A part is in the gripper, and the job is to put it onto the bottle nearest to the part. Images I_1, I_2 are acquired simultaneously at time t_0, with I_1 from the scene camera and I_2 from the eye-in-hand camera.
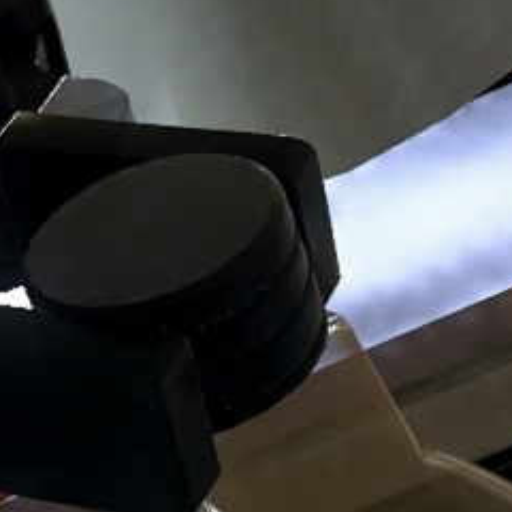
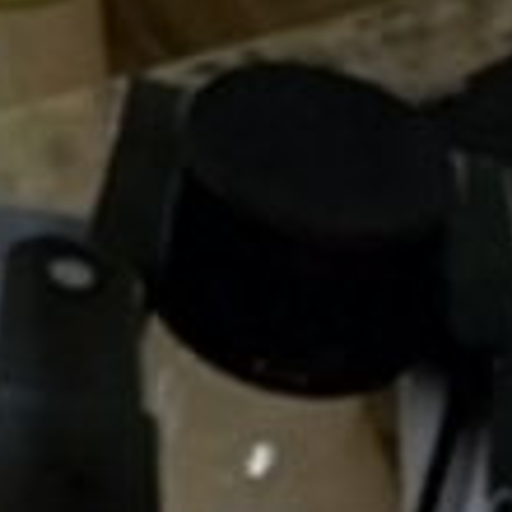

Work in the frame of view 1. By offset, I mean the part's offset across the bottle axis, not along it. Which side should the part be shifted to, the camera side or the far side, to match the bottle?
The camera side, 1 mm.

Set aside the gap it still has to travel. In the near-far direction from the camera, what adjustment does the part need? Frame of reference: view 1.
Move it nearer the camera.

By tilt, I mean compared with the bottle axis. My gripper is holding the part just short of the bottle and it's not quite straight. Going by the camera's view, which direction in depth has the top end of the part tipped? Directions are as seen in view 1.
Toward the camera

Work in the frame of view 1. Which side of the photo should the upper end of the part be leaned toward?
The left.

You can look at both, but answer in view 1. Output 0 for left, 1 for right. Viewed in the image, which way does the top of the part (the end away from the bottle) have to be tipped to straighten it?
0

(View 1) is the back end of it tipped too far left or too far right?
right

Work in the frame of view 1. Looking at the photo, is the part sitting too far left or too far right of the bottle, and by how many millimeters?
Too far left, 4 mm

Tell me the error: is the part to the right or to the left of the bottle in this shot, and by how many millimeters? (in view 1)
To the left, 4 millimeters
